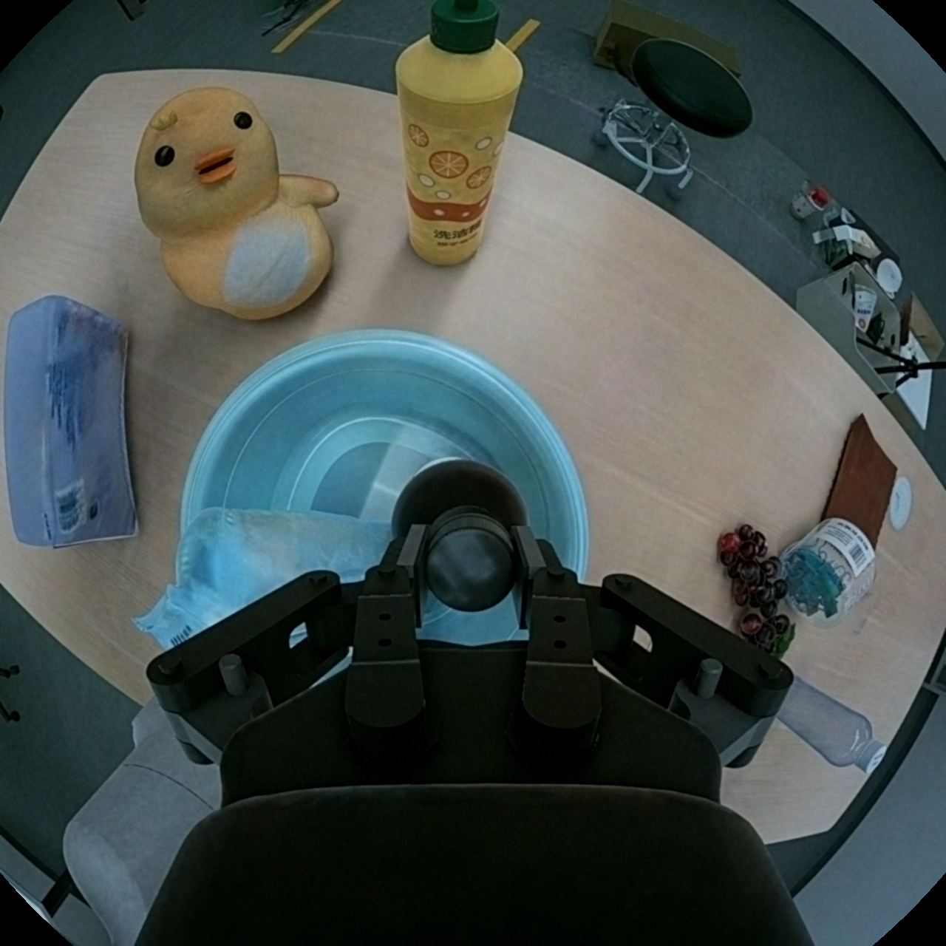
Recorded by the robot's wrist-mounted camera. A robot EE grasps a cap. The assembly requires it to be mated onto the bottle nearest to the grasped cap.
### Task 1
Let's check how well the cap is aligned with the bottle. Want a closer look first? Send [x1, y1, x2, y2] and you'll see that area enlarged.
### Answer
[380, 460, 560, 640]
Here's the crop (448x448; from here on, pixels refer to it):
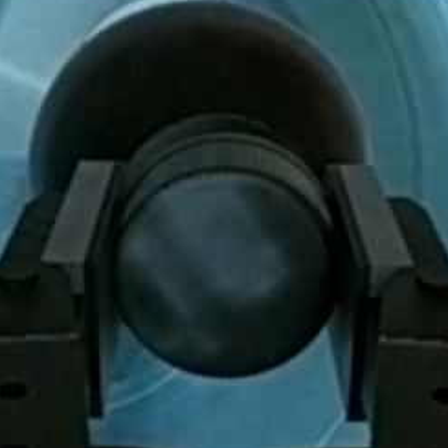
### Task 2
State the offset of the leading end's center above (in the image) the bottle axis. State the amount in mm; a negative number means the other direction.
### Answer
0
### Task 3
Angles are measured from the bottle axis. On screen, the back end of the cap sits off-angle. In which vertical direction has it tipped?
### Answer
Down
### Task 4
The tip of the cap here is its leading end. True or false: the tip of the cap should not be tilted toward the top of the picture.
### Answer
True
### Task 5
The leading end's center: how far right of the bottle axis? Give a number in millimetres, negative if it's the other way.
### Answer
0
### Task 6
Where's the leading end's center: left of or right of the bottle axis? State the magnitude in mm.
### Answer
0 mm
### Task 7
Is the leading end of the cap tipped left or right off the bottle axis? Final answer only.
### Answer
right
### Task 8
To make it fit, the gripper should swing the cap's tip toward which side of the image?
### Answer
Left
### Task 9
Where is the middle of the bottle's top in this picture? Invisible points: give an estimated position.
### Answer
x=216, y=218
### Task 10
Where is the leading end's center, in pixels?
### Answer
x=226, y=236
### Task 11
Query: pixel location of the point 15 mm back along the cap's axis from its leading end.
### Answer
x=226, y=273
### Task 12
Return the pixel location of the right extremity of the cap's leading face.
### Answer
x=332, y=236
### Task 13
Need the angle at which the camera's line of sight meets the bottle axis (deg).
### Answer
14°
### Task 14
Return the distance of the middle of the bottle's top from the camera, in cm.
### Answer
16.4 cm
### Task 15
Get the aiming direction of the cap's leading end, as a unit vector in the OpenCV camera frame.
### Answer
[0.00, -0.14, 0.99]
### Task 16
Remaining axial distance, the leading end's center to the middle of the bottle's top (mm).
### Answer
Hard to tell when looking along the axis: probably 0 to 15 mm. A side view would help.
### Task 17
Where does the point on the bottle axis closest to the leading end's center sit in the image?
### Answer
x=222, y=235
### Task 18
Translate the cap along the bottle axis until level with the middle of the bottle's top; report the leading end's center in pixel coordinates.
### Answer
x=219, y=218
